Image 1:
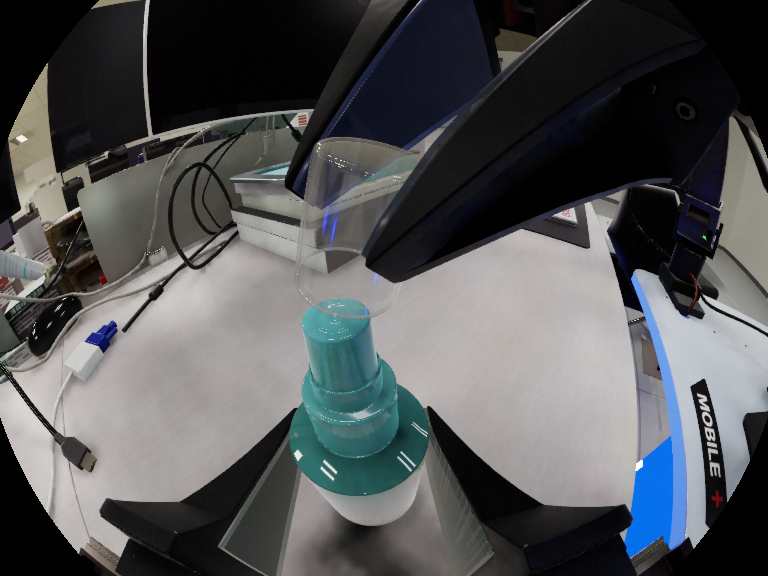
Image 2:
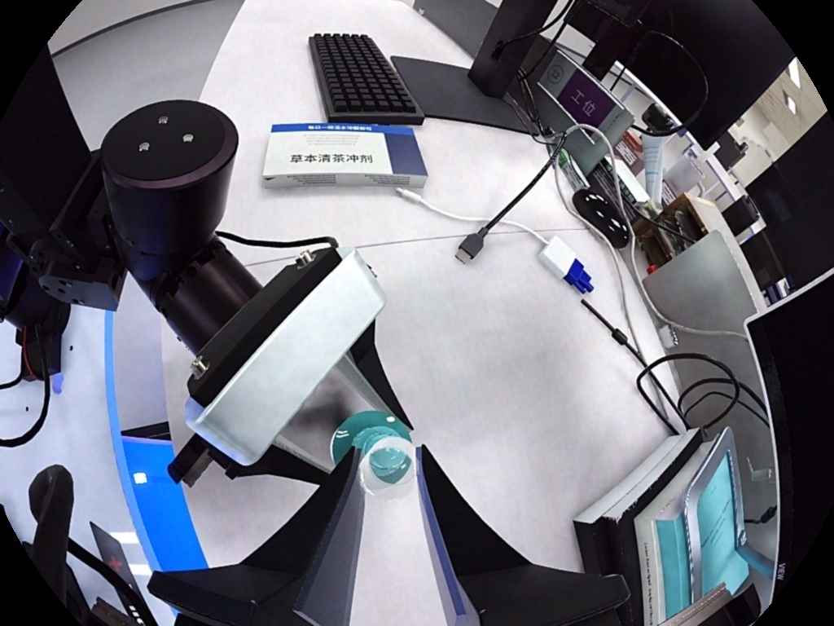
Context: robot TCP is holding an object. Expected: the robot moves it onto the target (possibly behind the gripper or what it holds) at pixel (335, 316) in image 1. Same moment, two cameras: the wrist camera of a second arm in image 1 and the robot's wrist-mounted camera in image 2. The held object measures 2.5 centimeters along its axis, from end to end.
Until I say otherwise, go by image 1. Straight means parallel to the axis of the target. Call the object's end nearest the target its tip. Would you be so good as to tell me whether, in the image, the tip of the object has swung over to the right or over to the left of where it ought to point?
It has swung 14° over to the left.
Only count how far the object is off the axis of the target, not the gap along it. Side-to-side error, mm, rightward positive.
3.3 mm
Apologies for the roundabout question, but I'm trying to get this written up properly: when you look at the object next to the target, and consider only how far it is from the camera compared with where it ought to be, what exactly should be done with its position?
Move it closer to the camera
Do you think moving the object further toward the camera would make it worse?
No
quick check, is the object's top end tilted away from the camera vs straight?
no
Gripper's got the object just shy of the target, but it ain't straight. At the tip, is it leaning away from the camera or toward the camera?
Away
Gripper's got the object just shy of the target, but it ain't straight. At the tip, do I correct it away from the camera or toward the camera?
Toward
